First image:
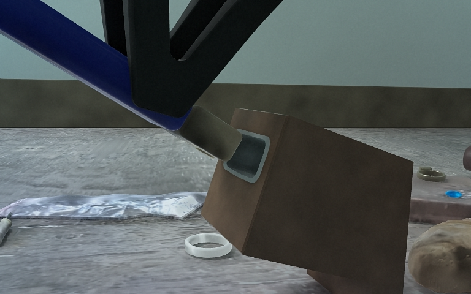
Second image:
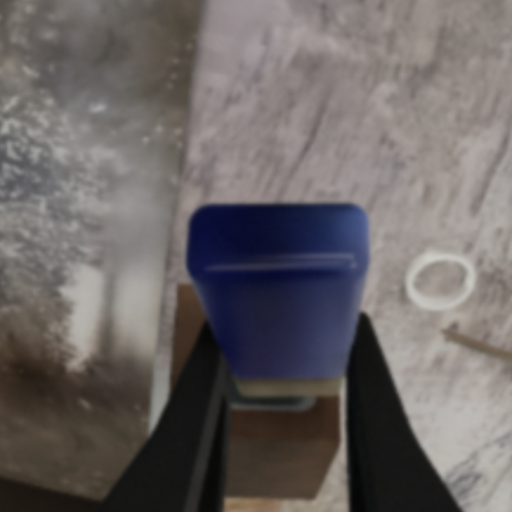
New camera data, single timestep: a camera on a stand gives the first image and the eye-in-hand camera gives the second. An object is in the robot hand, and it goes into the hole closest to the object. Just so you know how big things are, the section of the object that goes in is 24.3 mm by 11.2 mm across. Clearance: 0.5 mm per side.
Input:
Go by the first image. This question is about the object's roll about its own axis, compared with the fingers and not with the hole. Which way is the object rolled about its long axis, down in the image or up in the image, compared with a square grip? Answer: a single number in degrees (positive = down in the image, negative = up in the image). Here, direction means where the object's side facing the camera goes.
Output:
-1
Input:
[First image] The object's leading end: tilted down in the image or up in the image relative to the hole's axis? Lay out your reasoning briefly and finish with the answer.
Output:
Leading end at (222, 145)
50 mm back along its center line: (83, 59)
If it were straight, that would be at (65, 94)
The difference has a component of 38.4 px up in the image
At about 3.56 px/mm, that's 38.4 / 3.56 = 10.8 mm
Its tail end leans asin(10.8 / 50) = 12° that way, so its leading end points down in the image
Answer: down
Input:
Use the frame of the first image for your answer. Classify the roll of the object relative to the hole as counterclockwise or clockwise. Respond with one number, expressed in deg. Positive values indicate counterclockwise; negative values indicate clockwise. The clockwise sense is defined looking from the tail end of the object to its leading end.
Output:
1
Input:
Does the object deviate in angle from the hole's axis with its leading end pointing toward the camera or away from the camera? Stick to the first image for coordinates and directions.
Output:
away
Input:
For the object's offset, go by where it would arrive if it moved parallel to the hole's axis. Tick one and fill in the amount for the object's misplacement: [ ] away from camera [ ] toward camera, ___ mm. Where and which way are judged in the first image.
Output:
Away from camera, 8.5 mm
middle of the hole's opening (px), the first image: (244, 154)
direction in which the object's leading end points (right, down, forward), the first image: [0.75, 0.47, 0.47]
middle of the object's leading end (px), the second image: (290, 374)
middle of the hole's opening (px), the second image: (252, 380)
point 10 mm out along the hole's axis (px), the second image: (254, 361)
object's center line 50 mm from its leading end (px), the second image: (288, 305)
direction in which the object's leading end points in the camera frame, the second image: [0.02, 0.38, 0.93]
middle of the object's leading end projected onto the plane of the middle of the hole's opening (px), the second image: (288, 383)
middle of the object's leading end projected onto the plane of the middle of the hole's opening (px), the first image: (235, 149)
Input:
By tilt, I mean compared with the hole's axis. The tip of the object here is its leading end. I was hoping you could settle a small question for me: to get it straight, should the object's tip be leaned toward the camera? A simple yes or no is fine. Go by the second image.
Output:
Yes
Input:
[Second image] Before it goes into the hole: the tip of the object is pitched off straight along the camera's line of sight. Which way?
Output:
Away from the lens
